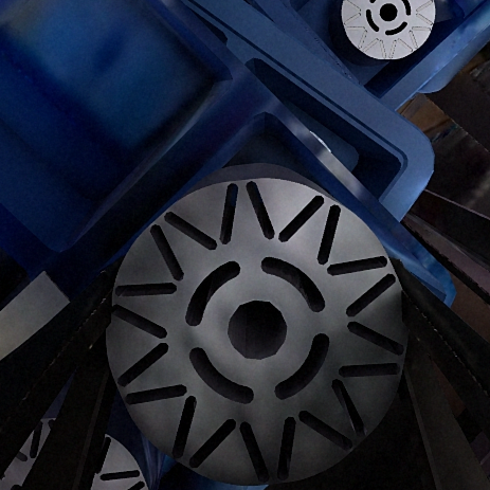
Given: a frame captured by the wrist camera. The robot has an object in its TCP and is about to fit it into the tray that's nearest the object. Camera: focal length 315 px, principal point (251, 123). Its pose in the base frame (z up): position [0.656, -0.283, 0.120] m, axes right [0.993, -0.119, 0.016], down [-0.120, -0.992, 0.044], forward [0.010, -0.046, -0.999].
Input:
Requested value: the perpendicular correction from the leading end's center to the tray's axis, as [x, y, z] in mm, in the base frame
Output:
[4.7, -15.1, 0.0]
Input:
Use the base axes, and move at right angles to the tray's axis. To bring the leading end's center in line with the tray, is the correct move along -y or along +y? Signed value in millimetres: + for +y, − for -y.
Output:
-15.1
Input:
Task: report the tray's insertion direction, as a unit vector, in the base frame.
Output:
[0.00, 0.00, -1.00]
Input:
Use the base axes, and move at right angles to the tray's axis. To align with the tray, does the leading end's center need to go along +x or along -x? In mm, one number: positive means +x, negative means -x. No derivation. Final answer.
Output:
4.7
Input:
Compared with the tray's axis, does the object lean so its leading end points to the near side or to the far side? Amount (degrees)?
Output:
Far side, 4.4°
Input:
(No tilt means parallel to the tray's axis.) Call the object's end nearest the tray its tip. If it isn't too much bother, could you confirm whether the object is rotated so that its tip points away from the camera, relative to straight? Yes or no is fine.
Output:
Yes
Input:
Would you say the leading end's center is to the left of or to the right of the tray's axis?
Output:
Left
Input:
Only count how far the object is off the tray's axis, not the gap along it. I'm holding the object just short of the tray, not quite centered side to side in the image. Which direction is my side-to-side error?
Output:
Leftward.
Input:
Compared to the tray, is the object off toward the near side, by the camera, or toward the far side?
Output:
Toward the near side, 15.0 mm.
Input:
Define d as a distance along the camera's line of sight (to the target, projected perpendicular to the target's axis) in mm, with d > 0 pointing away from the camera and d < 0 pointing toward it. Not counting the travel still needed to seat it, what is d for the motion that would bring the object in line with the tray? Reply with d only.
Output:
15.0
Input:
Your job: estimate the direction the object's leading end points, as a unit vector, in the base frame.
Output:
[0.00, -0.08, -1.00]
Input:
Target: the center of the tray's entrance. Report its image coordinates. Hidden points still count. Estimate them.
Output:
(270, 289)
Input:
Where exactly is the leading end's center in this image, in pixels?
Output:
(255, 262)
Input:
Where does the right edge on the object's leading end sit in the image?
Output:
(354, 252)
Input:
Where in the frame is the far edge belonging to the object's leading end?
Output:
(265, 363)
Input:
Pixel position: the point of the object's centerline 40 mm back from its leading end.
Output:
(257, 328)
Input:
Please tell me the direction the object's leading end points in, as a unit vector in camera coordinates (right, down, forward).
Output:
[0.00, 0.03, 1.00]
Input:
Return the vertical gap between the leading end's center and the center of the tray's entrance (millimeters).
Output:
7.0 mm
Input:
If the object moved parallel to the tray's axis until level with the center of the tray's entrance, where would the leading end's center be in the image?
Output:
(254, 254)
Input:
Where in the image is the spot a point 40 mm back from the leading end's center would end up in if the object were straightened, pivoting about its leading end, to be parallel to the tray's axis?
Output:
(259, 340)
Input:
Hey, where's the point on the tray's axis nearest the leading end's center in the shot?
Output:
(272, 299)
